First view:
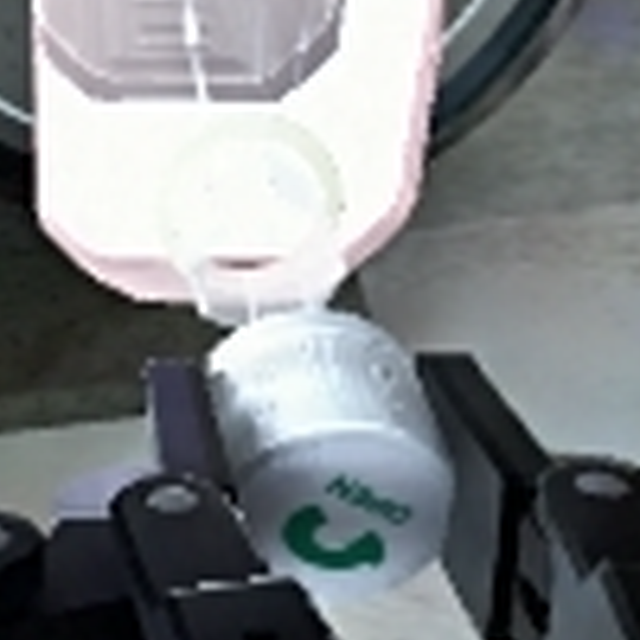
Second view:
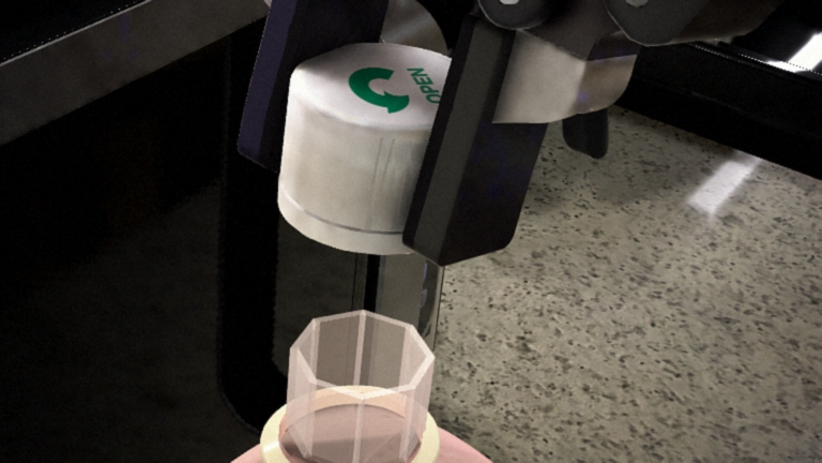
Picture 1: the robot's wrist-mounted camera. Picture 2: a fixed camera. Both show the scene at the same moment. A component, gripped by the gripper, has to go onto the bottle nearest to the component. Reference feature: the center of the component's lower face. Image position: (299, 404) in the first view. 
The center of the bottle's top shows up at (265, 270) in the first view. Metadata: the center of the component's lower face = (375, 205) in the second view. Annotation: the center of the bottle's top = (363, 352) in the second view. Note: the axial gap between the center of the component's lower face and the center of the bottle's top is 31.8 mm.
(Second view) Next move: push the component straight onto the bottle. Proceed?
Not yet. Move the component 2.1 mm farther from the camera. Then guide it straight on.
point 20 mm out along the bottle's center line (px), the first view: (282, 343)
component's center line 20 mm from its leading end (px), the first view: (325, 505)
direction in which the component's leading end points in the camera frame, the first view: [-0.05, -0.56, 0.83]
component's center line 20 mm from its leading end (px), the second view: (387, 97)
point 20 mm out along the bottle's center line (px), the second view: (372, 258)
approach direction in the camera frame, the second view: [-0.10, 0.84, 0.54]
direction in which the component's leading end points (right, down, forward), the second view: [-0.11, 0.82, 0.56]
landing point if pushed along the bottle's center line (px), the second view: (360, 359)
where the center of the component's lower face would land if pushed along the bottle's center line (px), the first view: (271, 280)

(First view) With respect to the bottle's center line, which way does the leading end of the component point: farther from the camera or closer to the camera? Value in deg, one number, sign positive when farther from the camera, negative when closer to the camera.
-1
